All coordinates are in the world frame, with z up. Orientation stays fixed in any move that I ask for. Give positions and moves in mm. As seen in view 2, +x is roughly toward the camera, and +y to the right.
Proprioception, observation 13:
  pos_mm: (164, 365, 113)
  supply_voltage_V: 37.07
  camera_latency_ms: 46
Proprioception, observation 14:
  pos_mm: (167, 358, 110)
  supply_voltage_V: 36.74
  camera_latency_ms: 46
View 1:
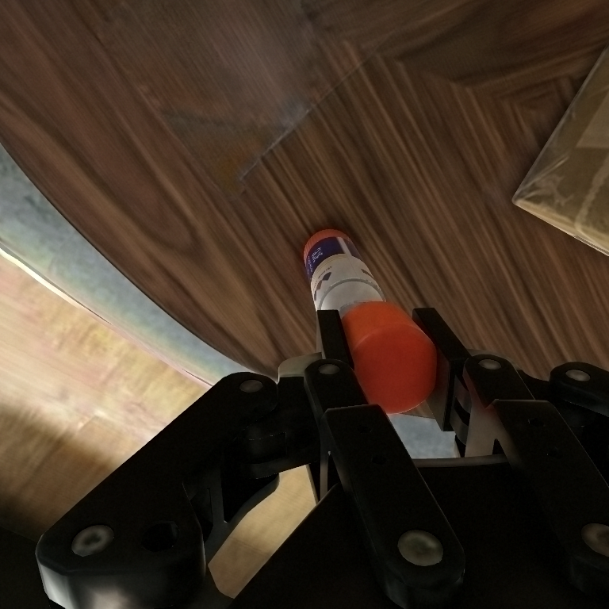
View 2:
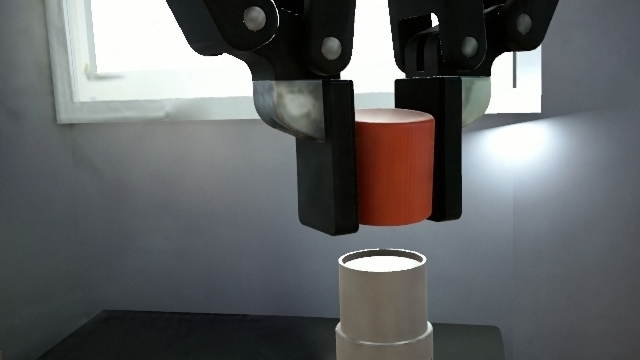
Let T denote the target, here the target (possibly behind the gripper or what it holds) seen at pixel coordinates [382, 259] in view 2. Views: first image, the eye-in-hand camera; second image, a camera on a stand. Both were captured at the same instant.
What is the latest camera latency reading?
46 ms
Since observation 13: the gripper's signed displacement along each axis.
(3, -7, -3)
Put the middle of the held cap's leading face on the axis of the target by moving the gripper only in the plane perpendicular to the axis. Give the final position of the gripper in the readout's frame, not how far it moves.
(163, 358, 110)
